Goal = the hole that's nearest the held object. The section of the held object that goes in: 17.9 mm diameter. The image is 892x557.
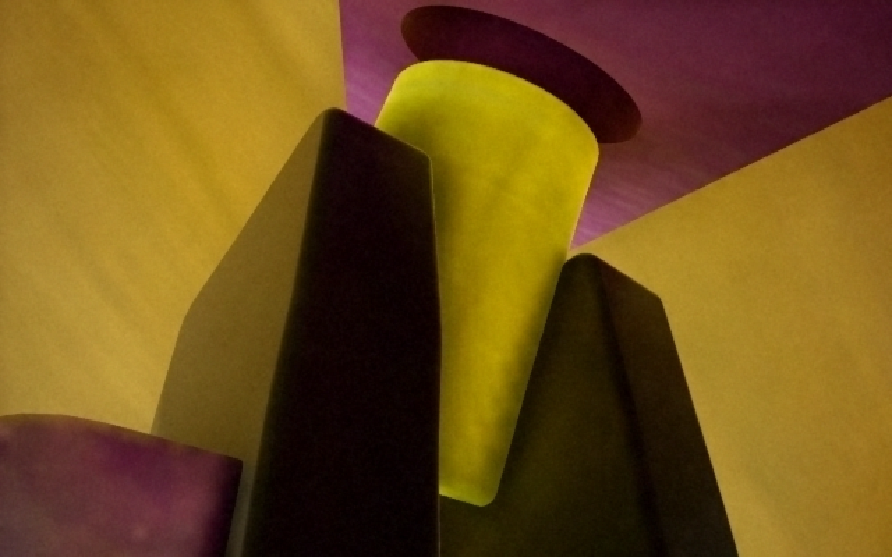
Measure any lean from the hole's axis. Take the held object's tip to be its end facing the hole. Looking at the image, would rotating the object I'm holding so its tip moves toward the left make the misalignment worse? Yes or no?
Yes

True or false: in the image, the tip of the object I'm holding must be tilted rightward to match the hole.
True

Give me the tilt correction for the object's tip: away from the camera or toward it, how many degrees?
Toward the camera, 9°

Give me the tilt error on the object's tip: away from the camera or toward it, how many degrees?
Away from the camera, 9°
